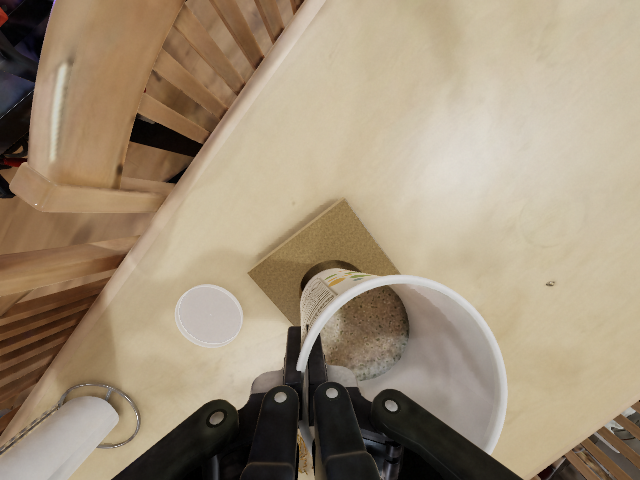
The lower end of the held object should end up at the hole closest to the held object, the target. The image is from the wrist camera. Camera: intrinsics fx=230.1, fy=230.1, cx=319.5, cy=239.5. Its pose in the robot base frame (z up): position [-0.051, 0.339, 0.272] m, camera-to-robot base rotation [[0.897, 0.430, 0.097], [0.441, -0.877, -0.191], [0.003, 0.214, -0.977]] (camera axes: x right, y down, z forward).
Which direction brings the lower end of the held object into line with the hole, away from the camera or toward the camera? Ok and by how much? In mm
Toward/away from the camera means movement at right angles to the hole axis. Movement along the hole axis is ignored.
toward, 1.2 mm
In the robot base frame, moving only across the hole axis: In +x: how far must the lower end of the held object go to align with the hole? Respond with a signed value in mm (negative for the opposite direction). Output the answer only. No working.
-1.6
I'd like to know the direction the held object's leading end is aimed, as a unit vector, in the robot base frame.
[0.06, -0.30, -0.95]
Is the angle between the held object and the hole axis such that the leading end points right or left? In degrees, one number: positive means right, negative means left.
-7.2
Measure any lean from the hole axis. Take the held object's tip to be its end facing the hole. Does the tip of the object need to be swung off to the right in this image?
Yes.
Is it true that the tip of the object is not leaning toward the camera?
Yes
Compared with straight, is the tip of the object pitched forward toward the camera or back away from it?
The tip is pitched back away from the camera.
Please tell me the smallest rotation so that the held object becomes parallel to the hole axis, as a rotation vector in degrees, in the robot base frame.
[18, 3, 0]
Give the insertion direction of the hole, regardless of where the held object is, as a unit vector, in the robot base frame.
[0.00, 0.00, -1.00]
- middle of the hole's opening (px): [334, 293]
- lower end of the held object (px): [336, 305]
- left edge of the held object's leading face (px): [300, 311]
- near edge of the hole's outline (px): [329, 260]
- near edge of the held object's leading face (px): [330, 268]
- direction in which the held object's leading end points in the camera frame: [-0.08, 0.09, 0.99]
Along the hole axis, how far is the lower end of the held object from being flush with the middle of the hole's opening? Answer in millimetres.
Unclear from this far: probably 0 to 31 mm. A closer look would help.
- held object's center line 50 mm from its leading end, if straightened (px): [340, 331]
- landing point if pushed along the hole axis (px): [335, 294]
